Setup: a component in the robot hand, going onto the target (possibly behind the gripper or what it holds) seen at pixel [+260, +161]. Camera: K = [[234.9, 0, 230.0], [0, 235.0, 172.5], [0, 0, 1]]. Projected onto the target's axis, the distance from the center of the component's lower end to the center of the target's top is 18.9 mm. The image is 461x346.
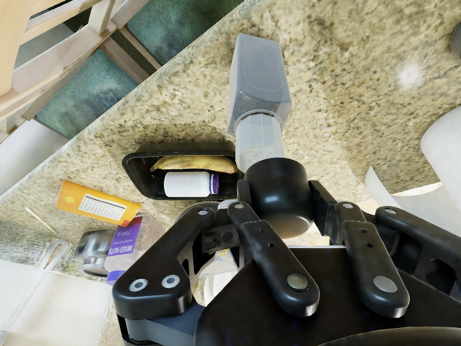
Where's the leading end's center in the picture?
(274, 177)

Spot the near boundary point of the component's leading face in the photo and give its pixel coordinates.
(273, 157)

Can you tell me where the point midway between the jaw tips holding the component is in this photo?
(276, 191)

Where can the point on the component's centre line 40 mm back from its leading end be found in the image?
(279, 226)

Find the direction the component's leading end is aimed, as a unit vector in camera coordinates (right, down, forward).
[0.04, -0.79, 0.61]

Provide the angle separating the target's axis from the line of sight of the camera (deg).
50°

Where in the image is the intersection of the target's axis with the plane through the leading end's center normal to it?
(261, 180)

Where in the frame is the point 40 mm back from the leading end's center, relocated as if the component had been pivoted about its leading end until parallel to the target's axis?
(280, 227)

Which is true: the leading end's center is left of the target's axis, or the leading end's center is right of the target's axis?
right

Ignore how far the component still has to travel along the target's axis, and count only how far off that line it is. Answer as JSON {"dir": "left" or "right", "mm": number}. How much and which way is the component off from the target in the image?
{"dir": "right", "mm": 10.3}

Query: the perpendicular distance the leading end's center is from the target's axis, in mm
10.5 mm
